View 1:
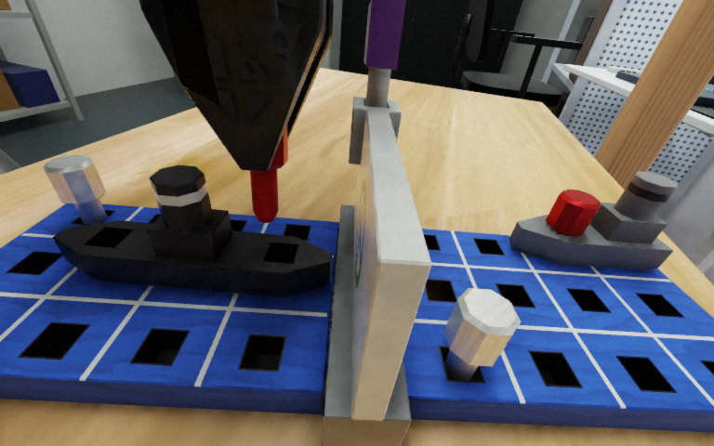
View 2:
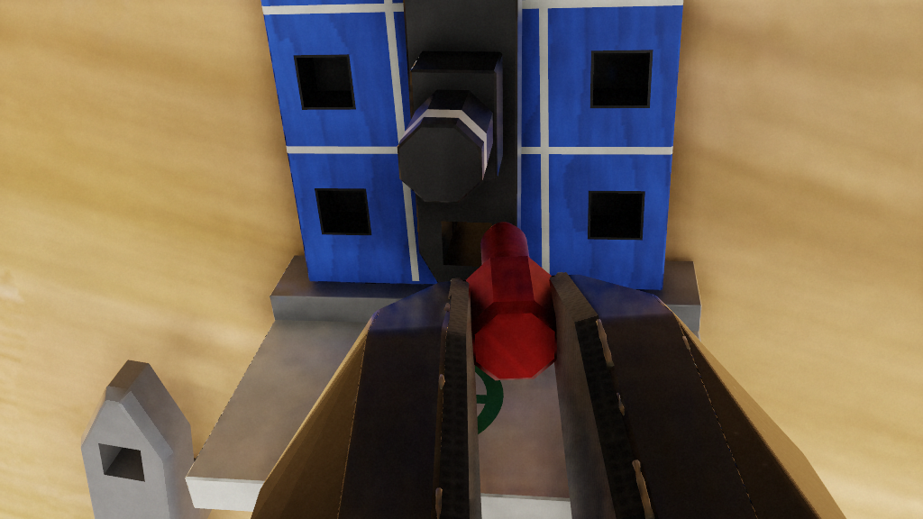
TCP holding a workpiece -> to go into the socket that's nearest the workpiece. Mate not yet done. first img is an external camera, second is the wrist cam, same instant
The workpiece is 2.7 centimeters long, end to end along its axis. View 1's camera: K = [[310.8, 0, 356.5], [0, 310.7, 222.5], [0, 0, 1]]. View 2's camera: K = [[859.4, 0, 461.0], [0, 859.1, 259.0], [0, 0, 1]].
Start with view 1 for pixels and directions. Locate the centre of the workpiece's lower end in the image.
(266, 220)

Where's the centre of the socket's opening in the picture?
(281, 252)

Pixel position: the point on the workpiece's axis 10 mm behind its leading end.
(264, 184)

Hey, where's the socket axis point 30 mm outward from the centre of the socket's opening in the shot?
(274, 140)

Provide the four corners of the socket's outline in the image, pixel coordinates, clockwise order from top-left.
(270, 241), (299, 244), (293, 264), (262, 261)

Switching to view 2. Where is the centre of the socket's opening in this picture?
(467, 244)

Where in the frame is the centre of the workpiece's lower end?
(502, 234)

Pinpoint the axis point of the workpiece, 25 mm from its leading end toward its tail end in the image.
(513, 336)

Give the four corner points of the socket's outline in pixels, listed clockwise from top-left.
(440, 220), (492, 222), (492, 267), (442, 265)

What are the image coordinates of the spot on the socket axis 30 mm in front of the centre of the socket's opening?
(434, 367)

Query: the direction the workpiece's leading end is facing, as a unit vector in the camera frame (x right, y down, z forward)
[-0.01, -0.50, 0.87]

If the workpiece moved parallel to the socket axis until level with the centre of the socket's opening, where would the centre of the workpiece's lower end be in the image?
(506, 215)

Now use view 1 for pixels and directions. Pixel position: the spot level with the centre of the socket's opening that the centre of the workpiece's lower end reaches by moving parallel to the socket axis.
(267, 236)

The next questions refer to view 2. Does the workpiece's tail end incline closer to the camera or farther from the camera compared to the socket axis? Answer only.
Closer

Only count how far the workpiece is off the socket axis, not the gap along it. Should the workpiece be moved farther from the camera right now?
Yes

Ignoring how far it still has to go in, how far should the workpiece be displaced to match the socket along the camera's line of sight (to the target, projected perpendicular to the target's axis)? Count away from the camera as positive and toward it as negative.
+6.3 mm

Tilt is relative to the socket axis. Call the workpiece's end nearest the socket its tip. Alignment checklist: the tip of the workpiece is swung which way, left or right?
left

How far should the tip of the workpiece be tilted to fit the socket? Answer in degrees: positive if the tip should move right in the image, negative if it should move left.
+8.2°

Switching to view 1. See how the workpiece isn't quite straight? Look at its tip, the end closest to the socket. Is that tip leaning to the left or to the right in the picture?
Left

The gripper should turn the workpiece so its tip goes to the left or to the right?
So the tip goes to the right.
